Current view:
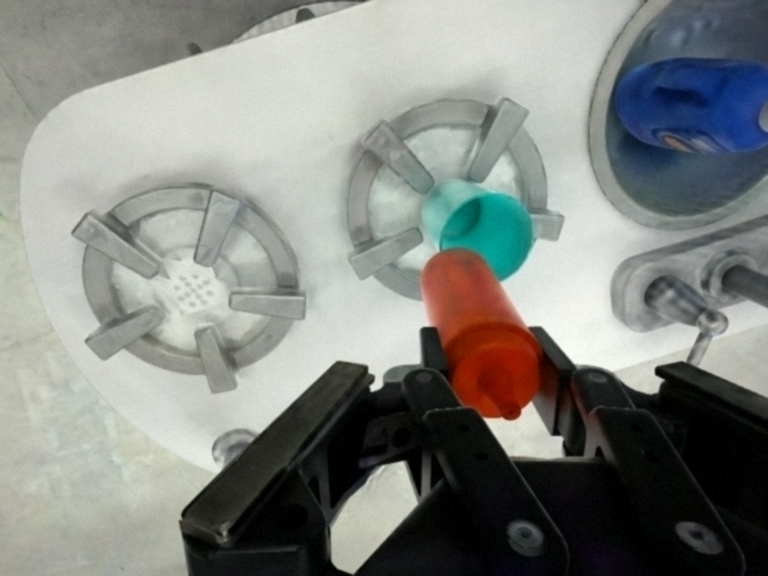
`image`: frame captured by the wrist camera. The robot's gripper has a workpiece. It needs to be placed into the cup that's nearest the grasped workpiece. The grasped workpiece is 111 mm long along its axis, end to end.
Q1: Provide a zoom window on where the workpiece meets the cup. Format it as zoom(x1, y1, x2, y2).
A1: zoom(300, 160, 640, 500)
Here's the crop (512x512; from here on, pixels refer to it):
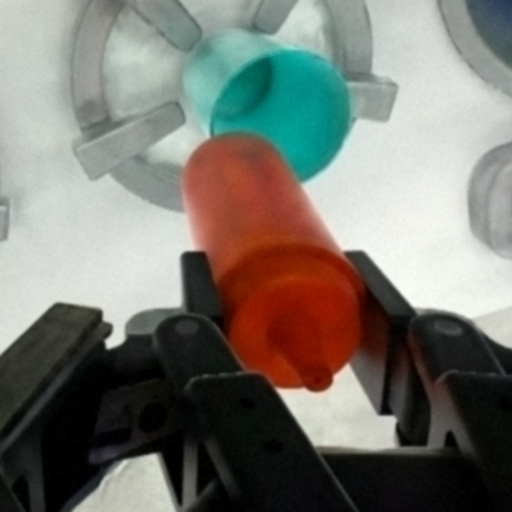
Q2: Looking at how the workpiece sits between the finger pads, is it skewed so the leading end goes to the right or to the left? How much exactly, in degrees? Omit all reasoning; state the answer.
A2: 0°
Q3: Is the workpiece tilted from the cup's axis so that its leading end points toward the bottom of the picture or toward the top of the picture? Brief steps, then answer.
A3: Leading end at (234, 181)
50 mm back along its center line: (259, 241)
If it were straight, that would be at (284, 253)
The difference has a component of 12.5 px toward the top of the picture
At about 3.34 px/mm, that's 12.5 / 3.34 = 3.7 mm
Its rear end leans asin(3.7 / 50) = 4° that way, so its leading end points toward the bottom of the picture
Answer: down
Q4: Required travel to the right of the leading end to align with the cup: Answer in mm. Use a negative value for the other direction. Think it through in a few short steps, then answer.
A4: Leading end at (234, 181), cup at (281, 123)
Gap along the axis ≈ 4.0 mm
Pushed straight in, it lands at (231, 177)
Its miss has a component of 46.0 px to the left
Scale that way ≈ 2.9 px/mm
Offset = 46.0 / 2.9 = 15.9 mm
Answer: 15.9
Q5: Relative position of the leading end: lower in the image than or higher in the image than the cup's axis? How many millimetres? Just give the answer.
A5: lower, 18.6 mm
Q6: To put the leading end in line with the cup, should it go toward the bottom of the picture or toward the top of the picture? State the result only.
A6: up
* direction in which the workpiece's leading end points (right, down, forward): [0.02, -0.33, 0.94]
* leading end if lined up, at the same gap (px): (285, 126)
